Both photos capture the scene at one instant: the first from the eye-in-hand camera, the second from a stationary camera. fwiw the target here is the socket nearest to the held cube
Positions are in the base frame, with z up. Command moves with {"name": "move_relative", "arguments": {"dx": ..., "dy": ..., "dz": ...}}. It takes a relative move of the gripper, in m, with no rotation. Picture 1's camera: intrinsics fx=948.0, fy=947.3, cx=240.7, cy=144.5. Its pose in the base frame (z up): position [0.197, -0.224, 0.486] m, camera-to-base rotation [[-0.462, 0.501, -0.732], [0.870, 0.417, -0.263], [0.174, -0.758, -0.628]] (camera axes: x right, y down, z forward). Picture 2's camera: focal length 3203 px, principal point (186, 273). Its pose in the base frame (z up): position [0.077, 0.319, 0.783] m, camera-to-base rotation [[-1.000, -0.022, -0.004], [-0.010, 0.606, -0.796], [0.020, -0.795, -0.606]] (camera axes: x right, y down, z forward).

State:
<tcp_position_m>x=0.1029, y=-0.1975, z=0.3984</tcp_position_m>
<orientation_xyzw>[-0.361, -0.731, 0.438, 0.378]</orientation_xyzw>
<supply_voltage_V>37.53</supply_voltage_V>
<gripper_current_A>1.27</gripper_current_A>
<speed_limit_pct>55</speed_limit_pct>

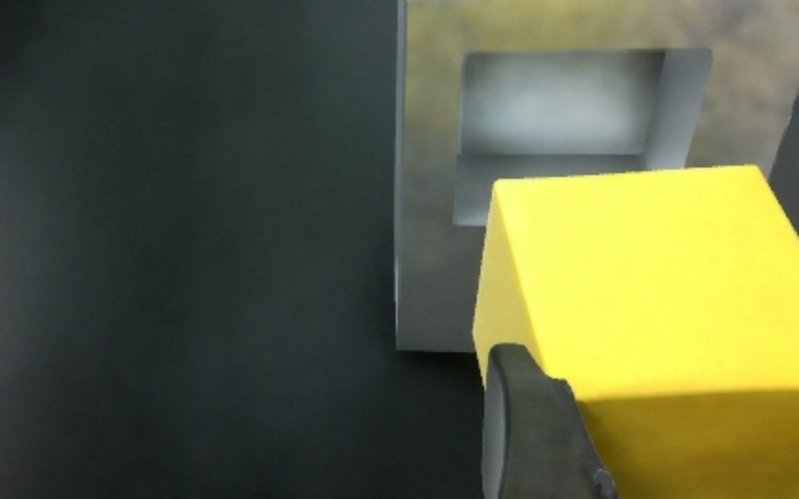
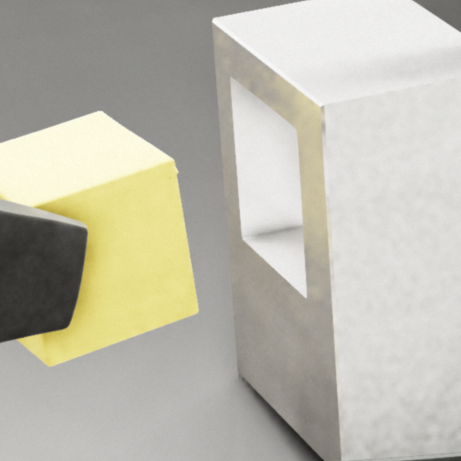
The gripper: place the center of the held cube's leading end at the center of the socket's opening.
{"name": "move_relative", "arguments": {"dx": -0.0239, "dy": -0.0095, "dz": -0.0001}}

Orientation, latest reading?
[-0.361, -0.731, 0.438, 0.378]
